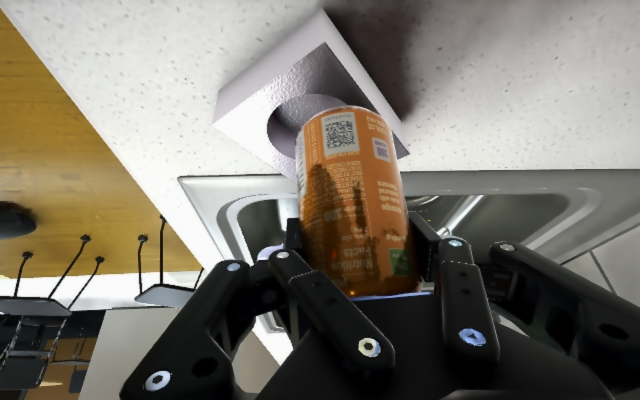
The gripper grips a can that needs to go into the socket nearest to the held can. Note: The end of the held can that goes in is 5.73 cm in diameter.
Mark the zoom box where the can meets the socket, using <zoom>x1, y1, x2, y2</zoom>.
<zoom>240, 0, 580, 340</zoom>
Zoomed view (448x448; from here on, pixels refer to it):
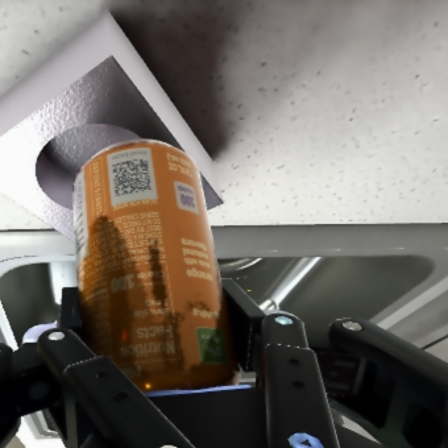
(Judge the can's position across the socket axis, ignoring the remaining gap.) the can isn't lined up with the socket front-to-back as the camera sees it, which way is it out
forward, toward the camera
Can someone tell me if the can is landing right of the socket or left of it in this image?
It's landing right of it.
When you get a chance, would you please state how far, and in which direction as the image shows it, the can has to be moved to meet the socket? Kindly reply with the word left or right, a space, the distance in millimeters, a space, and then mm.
left 18 mm
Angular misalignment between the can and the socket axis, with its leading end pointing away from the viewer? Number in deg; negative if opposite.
-9
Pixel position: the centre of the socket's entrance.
(96, 174)
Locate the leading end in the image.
(133, 172)
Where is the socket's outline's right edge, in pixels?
(156, 168)
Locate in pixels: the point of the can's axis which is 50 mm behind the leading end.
(146, 272)
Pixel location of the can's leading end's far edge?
(134, 199)
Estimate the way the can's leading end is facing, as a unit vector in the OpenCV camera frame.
[-0.07, -0.91, 0.40]
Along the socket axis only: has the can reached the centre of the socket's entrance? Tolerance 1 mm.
no
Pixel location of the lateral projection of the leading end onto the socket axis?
(97, 193)
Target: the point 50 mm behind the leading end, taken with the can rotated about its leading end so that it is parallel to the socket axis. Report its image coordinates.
(144, 263)
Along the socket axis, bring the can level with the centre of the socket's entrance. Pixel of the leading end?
(131, 152)
